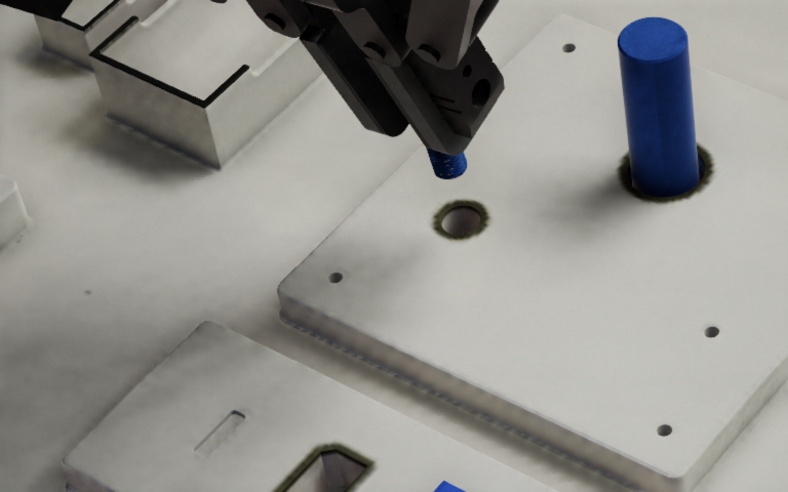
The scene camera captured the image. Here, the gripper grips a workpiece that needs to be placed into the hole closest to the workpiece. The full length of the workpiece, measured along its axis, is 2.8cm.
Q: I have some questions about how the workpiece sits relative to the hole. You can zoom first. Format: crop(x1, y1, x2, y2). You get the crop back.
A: crop(390, 140, 530, 280)
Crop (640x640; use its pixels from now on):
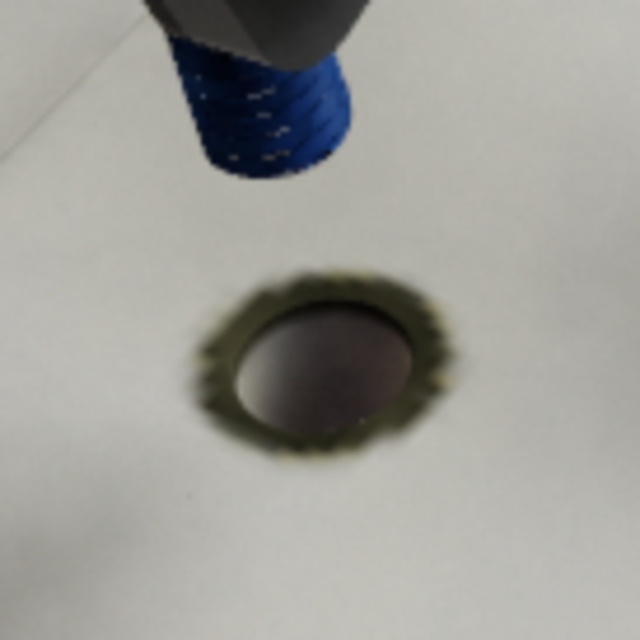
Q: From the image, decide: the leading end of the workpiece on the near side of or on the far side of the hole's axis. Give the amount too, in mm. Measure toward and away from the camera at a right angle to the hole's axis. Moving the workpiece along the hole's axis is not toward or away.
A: Near side, 1.7 mm
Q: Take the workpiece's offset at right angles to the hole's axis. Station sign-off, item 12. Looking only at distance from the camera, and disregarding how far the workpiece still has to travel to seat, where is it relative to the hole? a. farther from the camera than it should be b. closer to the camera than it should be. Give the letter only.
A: b
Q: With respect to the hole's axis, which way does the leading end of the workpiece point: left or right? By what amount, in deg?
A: Right, 5.8°
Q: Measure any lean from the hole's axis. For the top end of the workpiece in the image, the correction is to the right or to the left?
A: right
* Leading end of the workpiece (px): (279, 131)
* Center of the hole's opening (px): (322, 364)
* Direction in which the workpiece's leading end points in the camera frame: [0.23, 0.69, 0.68]
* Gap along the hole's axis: 17.7 mm
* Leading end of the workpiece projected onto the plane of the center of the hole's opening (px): (322, 388)
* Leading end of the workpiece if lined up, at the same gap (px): (279, 106)
